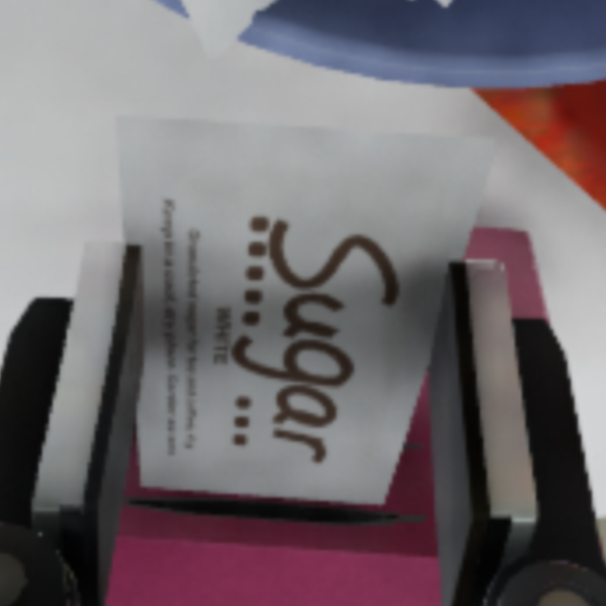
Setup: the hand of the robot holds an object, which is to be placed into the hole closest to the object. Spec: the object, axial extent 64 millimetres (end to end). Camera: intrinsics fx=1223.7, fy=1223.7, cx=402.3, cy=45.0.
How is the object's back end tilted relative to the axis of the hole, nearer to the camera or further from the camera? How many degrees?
8.0° nearer

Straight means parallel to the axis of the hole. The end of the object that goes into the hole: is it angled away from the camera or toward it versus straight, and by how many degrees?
Away from the camera, 8.0°

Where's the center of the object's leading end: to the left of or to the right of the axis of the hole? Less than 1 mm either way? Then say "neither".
neither

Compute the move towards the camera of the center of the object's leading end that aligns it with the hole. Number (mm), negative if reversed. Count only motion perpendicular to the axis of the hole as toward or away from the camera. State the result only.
0

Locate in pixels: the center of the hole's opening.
[265, 510]

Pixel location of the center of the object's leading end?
[263, 495]

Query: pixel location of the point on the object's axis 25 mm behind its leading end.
[279, 371]

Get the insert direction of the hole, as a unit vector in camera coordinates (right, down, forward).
[-0.13, 0.90, 0.42]

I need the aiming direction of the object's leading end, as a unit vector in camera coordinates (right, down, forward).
[-0.15, 0.83, 0.54]

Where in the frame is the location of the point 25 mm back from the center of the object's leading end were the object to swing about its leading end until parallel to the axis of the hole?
[279, 351]

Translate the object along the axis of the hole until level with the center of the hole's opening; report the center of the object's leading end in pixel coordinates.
[261, 508]
